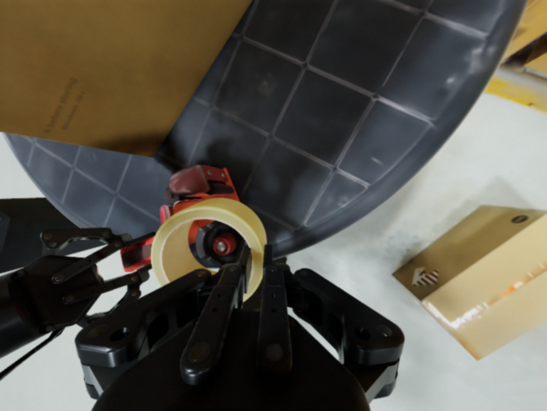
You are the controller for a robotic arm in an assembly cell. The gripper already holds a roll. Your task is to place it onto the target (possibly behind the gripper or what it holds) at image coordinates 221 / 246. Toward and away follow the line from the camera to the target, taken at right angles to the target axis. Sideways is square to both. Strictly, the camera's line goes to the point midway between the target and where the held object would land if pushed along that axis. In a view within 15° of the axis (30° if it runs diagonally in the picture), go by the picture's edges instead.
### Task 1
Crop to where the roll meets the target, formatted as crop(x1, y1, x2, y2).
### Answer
crop(150, 150, 290, 290)
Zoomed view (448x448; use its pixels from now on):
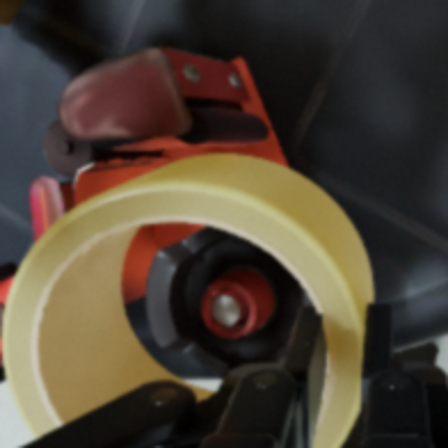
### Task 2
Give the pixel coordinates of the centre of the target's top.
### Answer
[228, 310]
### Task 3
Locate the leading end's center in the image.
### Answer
[232, 292]
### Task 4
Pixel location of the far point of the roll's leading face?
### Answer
[121, 365]
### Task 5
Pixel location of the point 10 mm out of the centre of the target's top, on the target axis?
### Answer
[215, 318]
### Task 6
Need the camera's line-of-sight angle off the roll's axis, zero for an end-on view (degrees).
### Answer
26
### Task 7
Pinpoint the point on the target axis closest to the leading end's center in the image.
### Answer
[214, 319]
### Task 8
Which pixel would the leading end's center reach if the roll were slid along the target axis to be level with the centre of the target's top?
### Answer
[245, 284]
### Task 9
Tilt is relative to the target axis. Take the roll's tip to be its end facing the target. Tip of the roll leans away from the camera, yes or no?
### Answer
Yes
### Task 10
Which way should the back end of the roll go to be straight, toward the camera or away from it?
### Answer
Away from the camera, by 6°.
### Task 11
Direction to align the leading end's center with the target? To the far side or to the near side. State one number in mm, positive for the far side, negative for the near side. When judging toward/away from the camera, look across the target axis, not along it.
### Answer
11
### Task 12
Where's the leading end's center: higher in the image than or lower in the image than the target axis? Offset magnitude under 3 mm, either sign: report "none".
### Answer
higher
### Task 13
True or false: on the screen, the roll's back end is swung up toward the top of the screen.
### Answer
False
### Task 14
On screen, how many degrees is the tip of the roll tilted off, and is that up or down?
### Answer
11°, up
